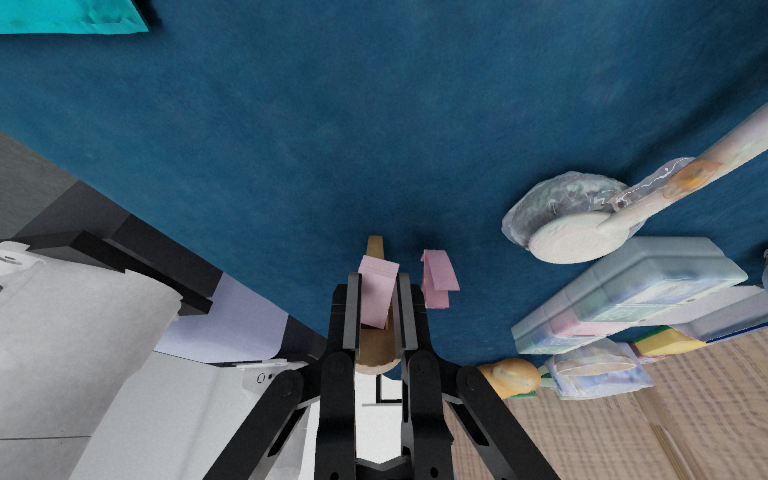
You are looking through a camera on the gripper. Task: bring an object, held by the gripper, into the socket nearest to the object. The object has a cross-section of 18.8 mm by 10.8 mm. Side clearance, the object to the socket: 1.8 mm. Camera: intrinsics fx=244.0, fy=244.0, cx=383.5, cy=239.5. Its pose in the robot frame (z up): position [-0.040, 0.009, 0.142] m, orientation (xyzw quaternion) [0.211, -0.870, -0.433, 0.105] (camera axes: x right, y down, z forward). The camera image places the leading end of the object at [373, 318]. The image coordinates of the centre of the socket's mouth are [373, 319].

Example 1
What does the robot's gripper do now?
Twist the object 14° counterclockwise, as seen from its rear end. Then guide it straight in.

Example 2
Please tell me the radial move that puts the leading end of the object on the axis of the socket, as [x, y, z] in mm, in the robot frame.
[0.1, 0.0, 0.3]

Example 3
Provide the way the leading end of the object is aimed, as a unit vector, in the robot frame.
[-0.39, 0.92, -0.01]

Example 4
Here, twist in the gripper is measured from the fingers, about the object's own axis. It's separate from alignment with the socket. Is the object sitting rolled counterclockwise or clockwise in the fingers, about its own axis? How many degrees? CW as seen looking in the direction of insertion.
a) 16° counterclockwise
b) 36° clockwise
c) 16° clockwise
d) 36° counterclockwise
c

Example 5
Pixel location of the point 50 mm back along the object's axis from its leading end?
[376, 290]

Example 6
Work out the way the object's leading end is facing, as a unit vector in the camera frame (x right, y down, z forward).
[-0.07, 0.59, 0.80]

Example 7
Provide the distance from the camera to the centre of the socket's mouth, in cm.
19.1 cm

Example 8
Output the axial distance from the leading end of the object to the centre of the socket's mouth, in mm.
1 mm

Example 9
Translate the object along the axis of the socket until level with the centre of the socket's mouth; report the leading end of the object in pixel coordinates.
[373, 318]
